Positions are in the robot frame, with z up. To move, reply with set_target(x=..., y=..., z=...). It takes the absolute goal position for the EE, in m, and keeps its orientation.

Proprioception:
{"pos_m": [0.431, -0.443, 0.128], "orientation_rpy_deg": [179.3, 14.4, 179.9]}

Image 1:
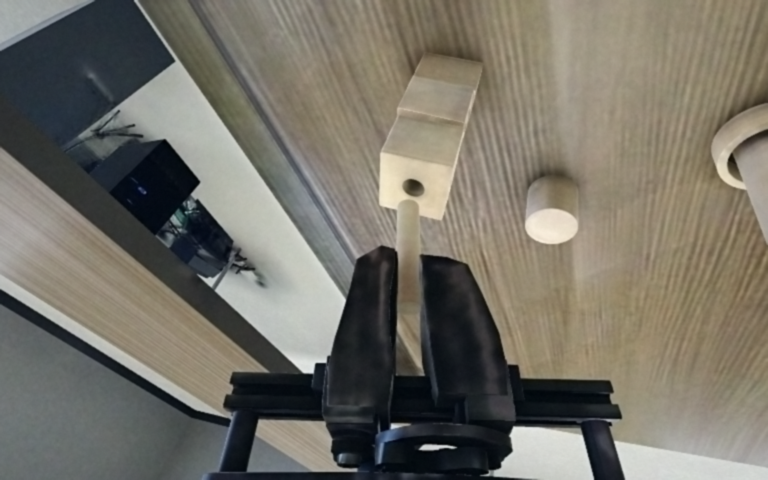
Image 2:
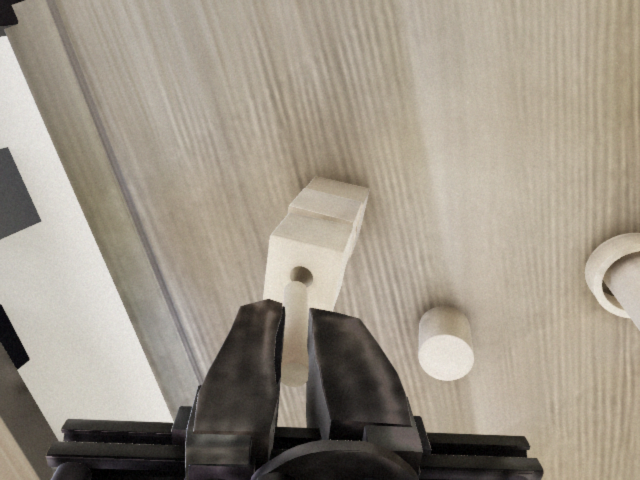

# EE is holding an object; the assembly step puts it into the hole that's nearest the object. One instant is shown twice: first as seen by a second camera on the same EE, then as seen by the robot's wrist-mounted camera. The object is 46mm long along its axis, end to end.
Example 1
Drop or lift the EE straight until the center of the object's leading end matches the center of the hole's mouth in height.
set_target(x=0.431, y=-0.443, z=0.117)
